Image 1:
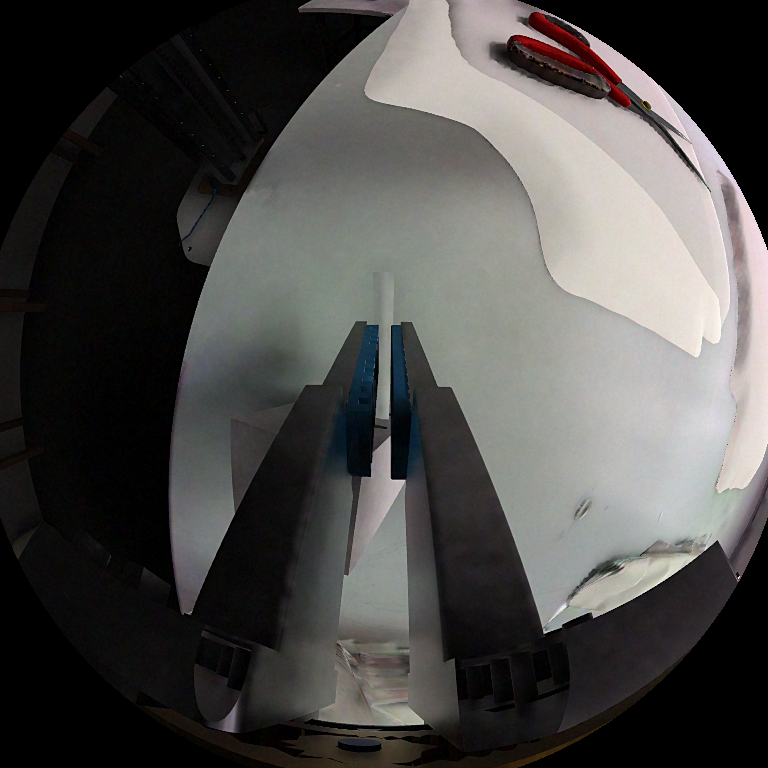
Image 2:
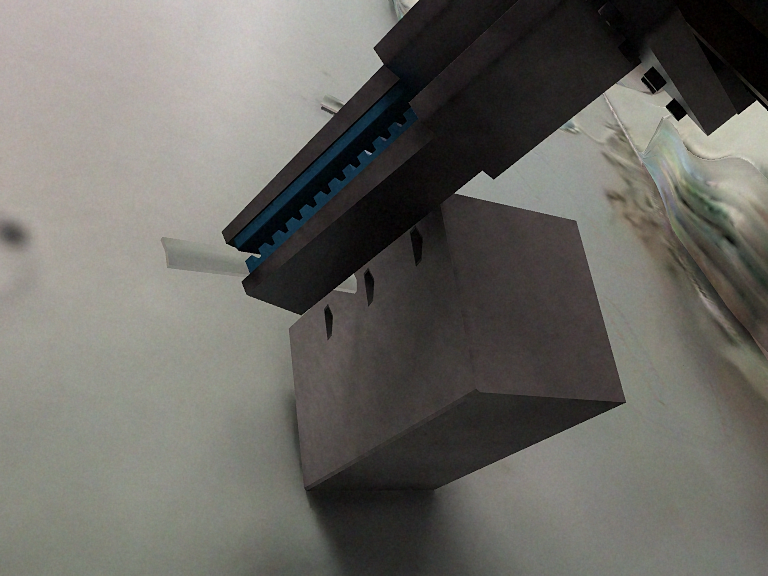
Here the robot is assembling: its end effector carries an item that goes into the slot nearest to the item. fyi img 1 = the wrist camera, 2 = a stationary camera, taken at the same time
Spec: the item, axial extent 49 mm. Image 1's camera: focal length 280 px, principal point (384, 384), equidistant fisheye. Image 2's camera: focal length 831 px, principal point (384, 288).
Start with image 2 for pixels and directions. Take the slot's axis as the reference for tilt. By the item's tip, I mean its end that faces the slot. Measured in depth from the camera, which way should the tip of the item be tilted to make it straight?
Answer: Toward the camera

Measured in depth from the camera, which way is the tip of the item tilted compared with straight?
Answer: Away from the camera

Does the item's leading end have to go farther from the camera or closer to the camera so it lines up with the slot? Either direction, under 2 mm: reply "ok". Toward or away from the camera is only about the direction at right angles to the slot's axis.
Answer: closer

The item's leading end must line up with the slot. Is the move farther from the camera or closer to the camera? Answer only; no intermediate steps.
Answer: closer
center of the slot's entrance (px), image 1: (374, 426)
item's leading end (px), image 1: (381, 418)
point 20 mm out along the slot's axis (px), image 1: (383, 367)
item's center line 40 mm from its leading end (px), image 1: (382, 298)
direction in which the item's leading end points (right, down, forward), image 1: [-0.01, 0.96, 0.28]
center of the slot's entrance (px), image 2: (370, 285)
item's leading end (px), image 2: (354, 282)
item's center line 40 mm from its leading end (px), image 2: (204, 258)
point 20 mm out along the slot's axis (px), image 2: (291, 274)
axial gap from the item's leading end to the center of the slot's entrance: 2.6 mm
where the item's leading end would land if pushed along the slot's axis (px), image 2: (364, 283)
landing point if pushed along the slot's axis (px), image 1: (380, 425)

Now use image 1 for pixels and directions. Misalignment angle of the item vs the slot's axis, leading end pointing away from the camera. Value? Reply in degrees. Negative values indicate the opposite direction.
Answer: 8.7

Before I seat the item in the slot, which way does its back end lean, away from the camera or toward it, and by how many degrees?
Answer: Toward the camera, by 8.7 degrees.

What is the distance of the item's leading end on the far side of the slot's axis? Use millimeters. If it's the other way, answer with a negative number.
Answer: 1.6

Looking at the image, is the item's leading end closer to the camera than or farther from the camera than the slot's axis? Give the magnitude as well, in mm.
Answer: farther, 1.6 mm
